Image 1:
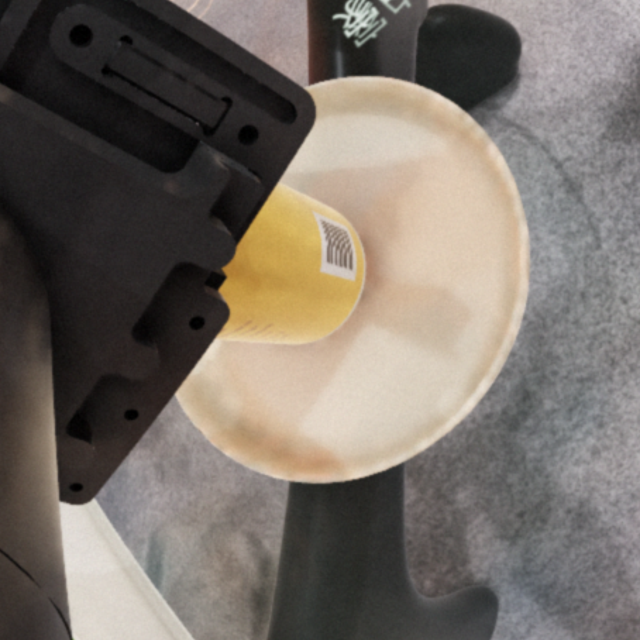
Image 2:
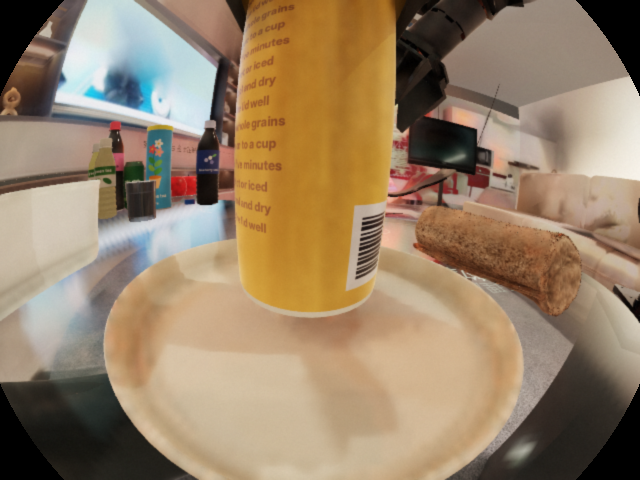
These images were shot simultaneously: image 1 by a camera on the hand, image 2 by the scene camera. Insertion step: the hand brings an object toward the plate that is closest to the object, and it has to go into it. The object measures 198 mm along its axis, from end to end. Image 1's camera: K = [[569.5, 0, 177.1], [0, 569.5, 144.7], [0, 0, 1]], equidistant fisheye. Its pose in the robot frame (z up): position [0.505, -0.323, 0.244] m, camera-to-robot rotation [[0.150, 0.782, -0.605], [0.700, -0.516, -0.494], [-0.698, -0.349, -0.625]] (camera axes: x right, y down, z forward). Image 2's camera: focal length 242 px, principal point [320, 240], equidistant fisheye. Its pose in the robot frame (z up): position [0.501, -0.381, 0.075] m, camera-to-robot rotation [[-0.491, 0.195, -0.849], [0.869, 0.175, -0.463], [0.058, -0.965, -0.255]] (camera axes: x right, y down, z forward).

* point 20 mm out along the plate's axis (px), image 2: [314, 246]
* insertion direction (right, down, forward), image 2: [-0.06, 0.97, 0.25]
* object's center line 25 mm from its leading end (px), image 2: [309, 228]
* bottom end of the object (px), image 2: [307, 276]

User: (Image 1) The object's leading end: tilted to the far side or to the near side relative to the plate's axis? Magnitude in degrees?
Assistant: far side, 5 degrees

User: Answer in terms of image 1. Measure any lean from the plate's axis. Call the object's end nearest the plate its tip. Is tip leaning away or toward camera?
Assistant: away
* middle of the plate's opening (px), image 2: [312, 284]
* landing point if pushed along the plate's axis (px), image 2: [307, 284]

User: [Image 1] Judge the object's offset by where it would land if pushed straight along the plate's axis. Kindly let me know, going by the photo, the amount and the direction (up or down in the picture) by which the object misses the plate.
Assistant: Down, 2.7 mm
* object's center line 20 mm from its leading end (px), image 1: [277, 267]
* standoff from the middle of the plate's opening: 4.5 mm
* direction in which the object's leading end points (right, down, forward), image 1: [0.66, 0.31, 0.69]

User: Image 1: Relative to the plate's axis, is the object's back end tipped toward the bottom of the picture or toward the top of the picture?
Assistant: down

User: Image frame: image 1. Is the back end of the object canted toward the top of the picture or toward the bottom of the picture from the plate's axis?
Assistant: down
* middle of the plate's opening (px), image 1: [307, 269]
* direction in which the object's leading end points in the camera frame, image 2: [-0.05, 0.94, 0.34]
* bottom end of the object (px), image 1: [300, 273]
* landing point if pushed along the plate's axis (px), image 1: [305, 274]

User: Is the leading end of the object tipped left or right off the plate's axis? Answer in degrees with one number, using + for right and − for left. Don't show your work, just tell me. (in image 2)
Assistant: 0
